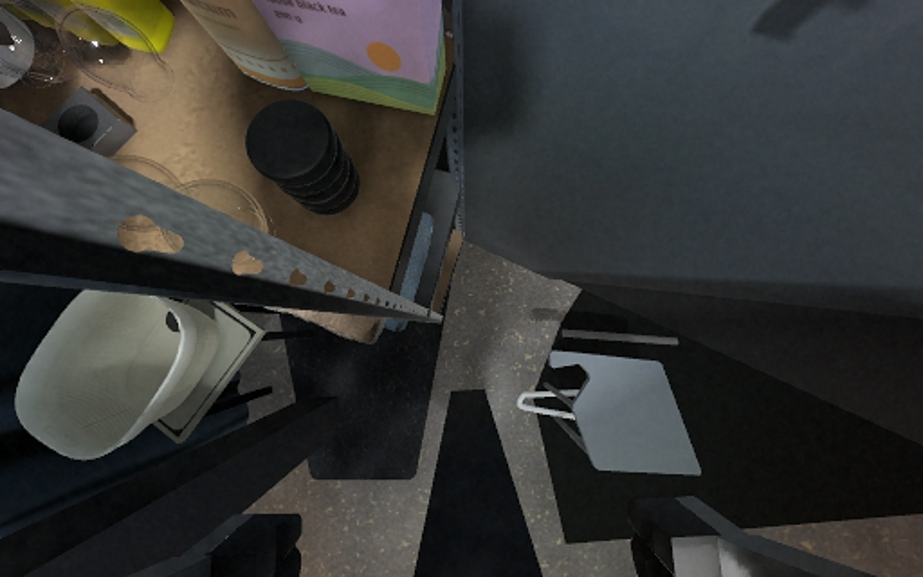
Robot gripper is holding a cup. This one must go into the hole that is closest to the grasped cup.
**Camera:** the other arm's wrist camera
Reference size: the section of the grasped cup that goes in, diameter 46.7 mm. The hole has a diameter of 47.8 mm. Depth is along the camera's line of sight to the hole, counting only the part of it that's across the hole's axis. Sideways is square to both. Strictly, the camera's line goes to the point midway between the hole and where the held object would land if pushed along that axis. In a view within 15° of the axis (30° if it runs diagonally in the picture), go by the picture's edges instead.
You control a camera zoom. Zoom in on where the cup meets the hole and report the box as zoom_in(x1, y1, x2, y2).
zoom_in(0, 0, 200, 200)
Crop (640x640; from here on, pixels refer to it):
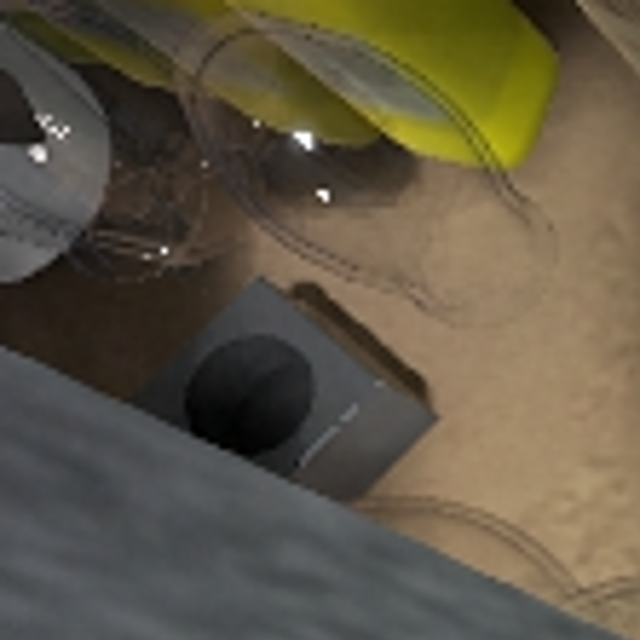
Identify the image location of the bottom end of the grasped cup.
(145, 222)
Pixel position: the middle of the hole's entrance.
(249, 395)
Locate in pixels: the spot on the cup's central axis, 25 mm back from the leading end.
(29, 152)
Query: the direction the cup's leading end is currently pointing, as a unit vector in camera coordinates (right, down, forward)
[0.08, 0.16, 0.98]
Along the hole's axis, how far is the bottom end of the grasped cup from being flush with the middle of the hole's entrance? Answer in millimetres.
52.2 mm
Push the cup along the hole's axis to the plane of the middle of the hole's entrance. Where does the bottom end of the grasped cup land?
(328, 333)
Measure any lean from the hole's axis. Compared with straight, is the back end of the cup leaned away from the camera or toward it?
Away from the camera
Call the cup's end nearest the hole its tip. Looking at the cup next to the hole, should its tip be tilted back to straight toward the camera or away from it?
Its tip should be tilted back away from the camera.
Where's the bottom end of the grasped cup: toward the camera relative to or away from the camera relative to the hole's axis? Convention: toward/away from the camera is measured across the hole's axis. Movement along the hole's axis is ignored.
Toward
